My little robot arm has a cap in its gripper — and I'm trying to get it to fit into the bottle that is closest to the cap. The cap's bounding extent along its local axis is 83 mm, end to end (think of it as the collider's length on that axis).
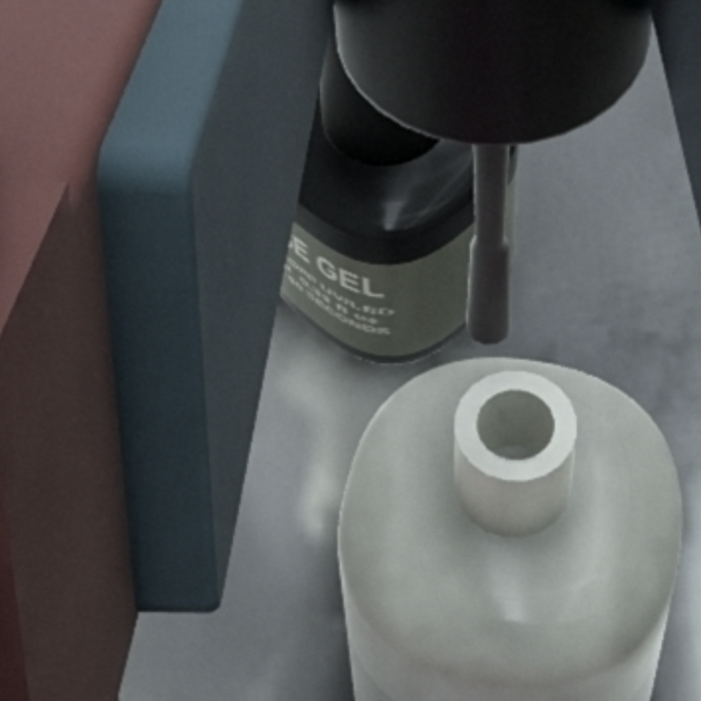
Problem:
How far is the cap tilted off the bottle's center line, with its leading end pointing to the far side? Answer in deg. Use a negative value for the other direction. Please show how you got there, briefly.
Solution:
If it were straight, the cap would be seen about 33° from end-on
It's seen about 33° from end-on
Its rear end leans 33 - 33 = 0°
=> 0
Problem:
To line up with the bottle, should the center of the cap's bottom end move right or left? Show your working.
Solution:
Leading end at (488,325), bottle at (515,424)
Gap along the axis ≈ 11.2 mm
Pushed straight in, it lands at (487,392)
Its miss has a component of 29.5 px left
Scale that way ≈ 10.91 px/mm
Offset = 29.5 / 10.91 = 2.7 mm
=> Right
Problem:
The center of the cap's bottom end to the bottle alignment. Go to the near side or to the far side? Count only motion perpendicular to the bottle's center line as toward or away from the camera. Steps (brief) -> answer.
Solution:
Leading end at (488,325), bottle at (515,424)
Gap along the axis ≈ 11.2 mm
Pushed straight in, it lands at (487,392)
Its miss has a component of 30.8 px to the far side
Scale that way ≈ 9.74 px/mm
Offset = 30.8 / 9.74 = 3.2 mm
=> Near side
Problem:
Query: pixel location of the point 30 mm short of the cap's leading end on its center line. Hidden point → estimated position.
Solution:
(491,103)
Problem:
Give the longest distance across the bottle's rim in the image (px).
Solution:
79 px
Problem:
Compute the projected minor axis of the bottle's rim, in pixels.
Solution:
70 px
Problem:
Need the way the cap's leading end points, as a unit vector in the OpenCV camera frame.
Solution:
[0.00, 0.70, 0.71]
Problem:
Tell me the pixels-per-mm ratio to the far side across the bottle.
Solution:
9.9
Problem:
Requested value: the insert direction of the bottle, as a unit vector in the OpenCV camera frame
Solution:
[-0.01, 0.70, 0.71]
